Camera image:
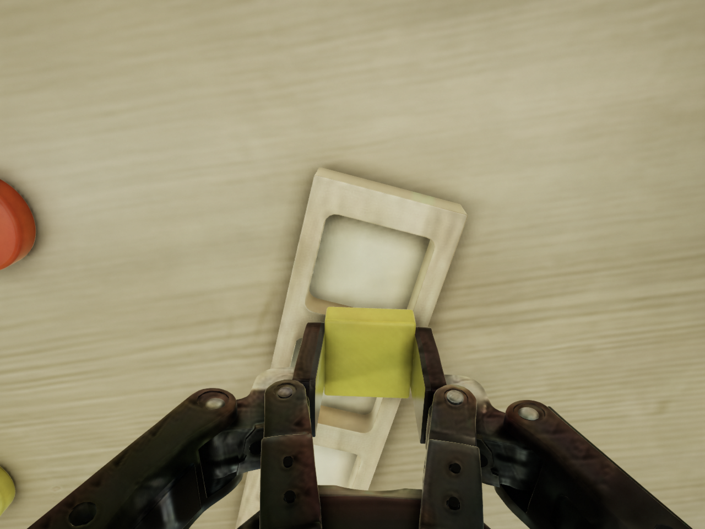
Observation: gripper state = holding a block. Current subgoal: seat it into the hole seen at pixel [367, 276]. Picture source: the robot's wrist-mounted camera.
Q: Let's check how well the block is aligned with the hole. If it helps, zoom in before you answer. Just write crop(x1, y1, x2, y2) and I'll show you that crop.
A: crop(190, 150, 560, 520)
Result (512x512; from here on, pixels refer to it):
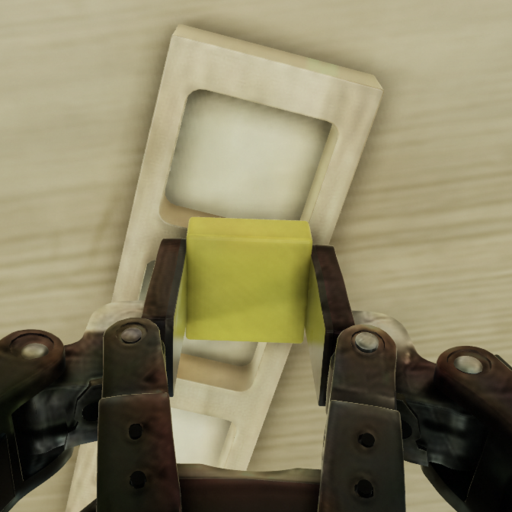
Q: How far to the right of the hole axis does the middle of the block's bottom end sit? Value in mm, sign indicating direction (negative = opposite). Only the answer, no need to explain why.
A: 0.4
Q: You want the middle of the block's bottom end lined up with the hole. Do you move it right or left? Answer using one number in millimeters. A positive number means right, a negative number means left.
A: -0.4
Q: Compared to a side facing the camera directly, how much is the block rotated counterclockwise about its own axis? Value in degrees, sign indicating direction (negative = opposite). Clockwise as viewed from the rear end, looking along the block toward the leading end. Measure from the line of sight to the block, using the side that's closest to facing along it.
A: -3
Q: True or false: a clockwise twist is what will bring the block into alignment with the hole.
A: True
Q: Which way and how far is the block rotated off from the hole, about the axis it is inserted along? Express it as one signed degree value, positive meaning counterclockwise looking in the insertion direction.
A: +13°
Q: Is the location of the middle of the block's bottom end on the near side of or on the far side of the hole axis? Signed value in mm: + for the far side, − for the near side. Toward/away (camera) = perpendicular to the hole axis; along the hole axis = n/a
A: 26.7
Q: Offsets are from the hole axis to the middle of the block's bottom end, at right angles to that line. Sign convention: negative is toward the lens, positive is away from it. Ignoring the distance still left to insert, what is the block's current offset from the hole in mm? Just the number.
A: 26.7
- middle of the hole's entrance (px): x=245, y=175
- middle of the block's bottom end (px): x=246, y=269
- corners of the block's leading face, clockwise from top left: x=189, y=215, x=309, y=219, x=300, y=320, x=188, y=316
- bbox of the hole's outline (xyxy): [155, 85, 342, 255]
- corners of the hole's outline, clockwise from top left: x=188, y=85, x=342, y=125, x=297, y=255, x=155, y=221
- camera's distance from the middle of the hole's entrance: 17.1 cm
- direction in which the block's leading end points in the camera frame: [0.02, -0.38, 0.92]
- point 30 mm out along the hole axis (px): x=245, y=230
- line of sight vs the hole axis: 24 degrees
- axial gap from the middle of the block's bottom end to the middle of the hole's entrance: 3.2 mm
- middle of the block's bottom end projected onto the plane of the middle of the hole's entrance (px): x=246, y=263
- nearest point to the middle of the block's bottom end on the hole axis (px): x=245, y=180
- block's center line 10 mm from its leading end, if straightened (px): x=246, y=290
